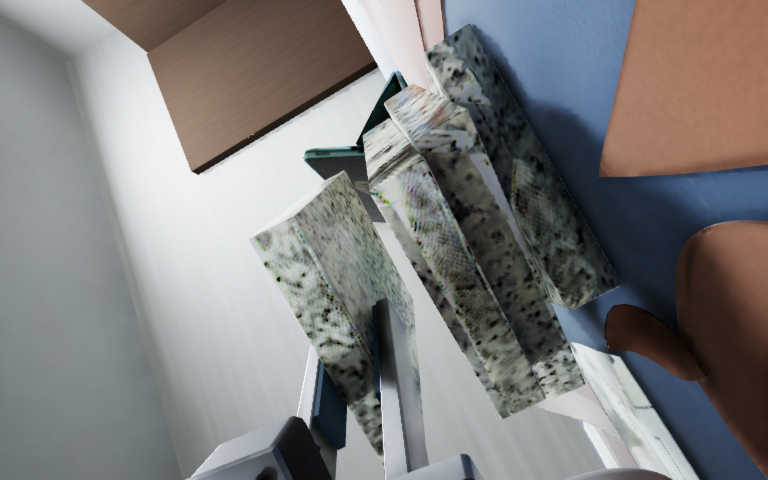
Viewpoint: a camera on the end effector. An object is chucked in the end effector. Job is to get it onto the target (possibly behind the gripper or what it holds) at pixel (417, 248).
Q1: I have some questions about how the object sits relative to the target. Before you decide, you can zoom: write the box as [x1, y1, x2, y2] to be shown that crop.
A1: [220, 30, 670, 480]
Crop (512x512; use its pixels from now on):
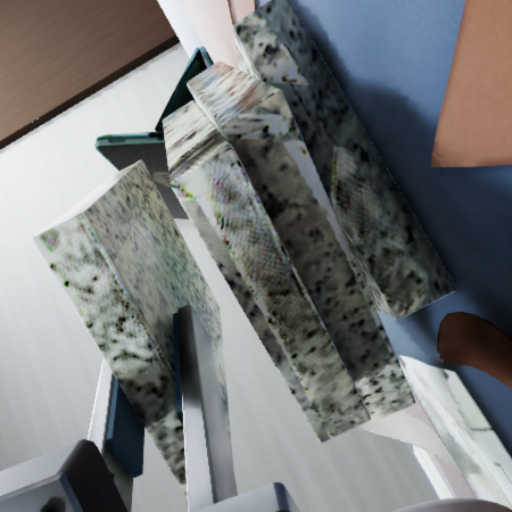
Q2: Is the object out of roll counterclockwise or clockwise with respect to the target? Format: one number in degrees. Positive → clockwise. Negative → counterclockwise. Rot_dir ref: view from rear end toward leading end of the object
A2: -6
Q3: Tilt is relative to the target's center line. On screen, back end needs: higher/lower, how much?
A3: Lower, 3°
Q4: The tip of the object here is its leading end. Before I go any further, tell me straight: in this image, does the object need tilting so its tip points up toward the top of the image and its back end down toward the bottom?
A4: Yes
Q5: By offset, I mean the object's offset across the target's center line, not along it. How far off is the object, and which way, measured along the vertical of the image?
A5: 2.7 mm toward the bottom
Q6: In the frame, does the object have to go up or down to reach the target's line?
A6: It has to go up in the frame.
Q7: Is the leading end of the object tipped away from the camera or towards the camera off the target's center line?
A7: Towards
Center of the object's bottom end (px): (177, 280)
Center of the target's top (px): (225, 249)
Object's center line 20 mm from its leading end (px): (142, 296)
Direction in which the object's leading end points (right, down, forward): [0.89, -0.42, -0.17]
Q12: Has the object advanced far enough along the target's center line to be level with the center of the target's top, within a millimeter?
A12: No
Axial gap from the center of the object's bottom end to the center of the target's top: 28.7 mm
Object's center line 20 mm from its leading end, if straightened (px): (142, 298)
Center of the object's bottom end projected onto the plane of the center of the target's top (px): (228, 253)
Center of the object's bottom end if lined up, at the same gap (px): (171, 277)
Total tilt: 4 deg
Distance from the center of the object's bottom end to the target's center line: 9.9 mm
